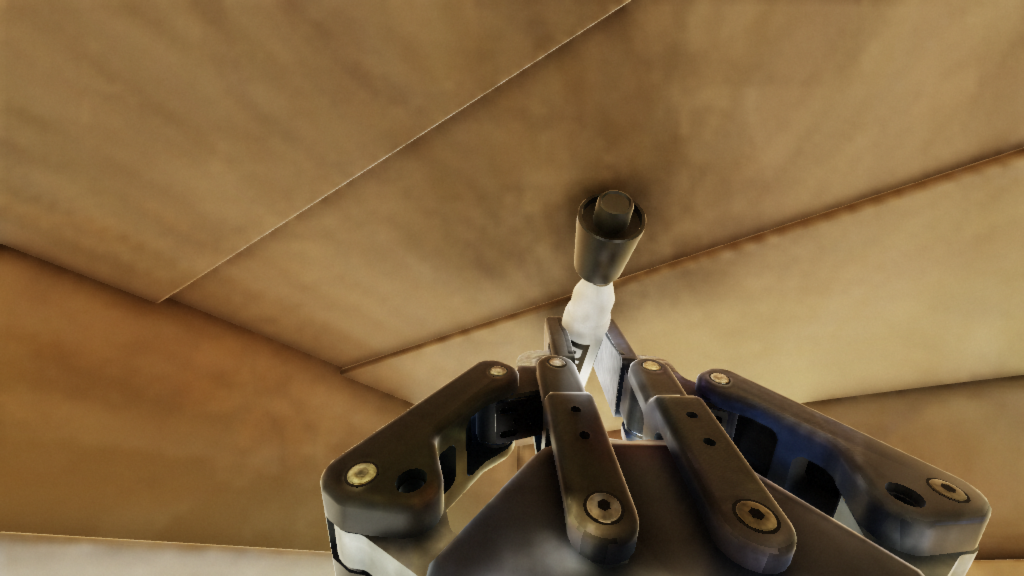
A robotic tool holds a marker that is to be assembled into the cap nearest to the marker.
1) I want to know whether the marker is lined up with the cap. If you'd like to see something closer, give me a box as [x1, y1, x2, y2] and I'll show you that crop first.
[500, 220, 660, 380]
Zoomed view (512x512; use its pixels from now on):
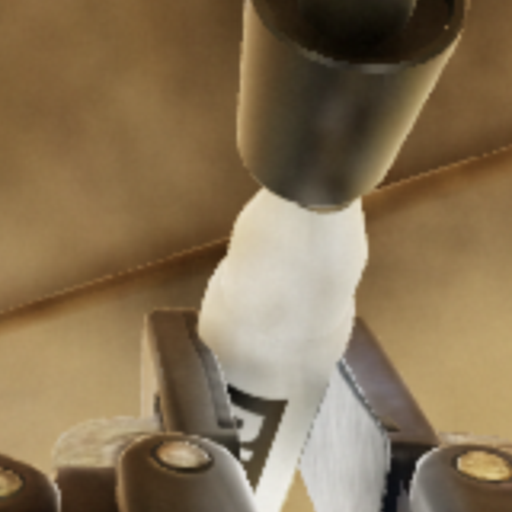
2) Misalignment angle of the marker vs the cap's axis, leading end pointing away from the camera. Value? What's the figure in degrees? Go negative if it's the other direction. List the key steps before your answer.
Leading end at (319, 182)
50 mm back along its center line: (241, 425)
If it were straight, that would be at (252, 403)
The difference has a component of 25.3 px closer to the camera
At about 6.73 px/mm, that's 25.3 / 6.73 = 3.8 mm
Its back end leans asin(3.8 / 50) = 4° that way, so its leading end points farther from the camera
=> 4
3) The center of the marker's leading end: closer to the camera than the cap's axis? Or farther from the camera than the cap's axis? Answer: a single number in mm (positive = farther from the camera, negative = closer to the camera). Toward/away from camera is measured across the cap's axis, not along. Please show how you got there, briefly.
Leading end at (319, 182), cap at (313, 145)
Gap along the axis ≈ 3.5 mm
Pushed straight in, it lands at (325, 162)
Its miss has a component of 13.0 px closer to the camera
Scale that way ≈ 7.81 px/mm
Offset = 13.0 / 7.81 = 1.7 mm
=> -1.7
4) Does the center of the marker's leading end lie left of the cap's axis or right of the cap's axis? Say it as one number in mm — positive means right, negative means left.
1.6
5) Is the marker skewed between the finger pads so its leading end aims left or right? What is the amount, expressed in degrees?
0 deg
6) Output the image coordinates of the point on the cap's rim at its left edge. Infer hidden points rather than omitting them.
(242, 126)
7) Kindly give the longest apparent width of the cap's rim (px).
148 px
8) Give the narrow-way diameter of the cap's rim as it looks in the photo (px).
113 px
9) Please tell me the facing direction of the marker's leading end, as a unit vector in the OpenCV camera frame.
[0.04, -0.62, -0.78]
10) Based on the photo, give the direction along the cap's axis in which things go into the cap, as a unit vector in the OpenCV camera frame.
[0.00, -0.57, -0.82]
